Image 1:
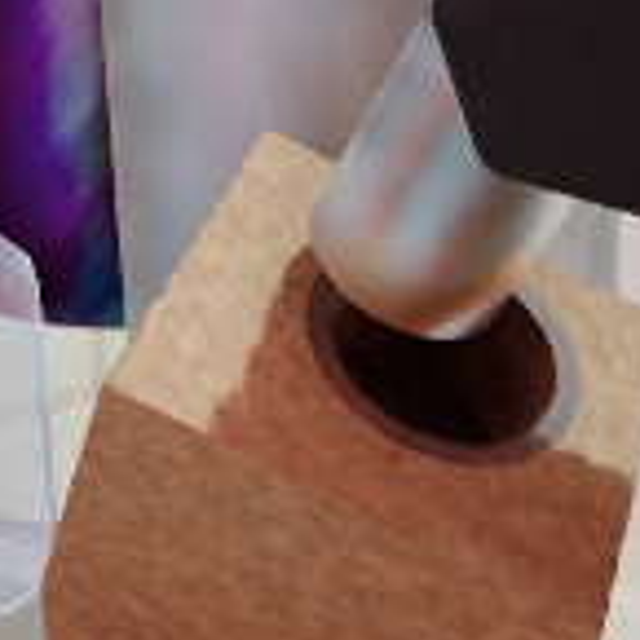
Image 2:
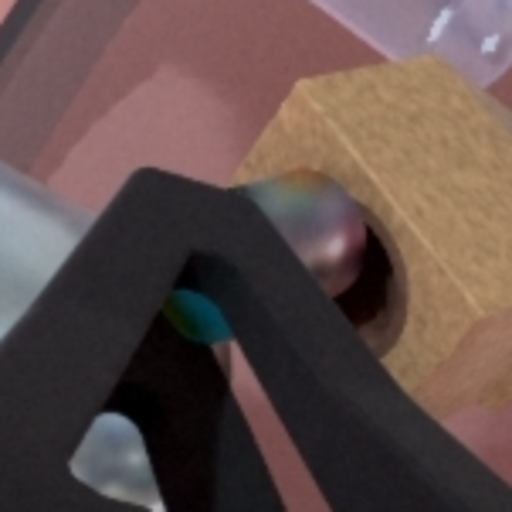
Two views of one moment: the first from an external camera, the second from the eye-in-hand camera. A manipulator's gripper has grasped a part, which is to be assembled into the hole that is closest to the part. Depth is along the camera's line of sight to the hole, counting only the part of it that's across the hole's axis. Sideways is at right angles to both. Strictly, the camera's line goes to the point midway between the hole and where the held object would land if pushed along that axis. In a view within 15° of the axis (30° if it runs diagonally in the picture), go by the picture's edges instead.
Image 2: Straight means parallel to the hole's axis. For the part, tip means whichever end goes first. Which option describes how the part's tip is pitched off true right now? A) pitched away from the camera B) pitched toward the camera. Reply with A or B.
A

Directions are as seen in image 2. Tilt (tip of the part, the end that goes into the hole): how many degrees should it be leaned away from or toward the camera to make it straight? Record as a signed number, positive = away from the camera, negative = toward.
-7°

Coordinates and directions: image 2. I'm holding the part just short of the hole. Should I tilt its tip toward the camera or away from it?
Toward the camera.

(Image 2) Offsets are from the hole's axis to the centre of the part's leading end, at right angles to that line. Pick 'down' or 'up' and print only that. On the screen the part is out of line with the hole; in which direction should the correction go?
down

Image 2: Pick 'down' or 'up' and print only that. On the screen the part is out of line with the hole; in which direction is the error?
up
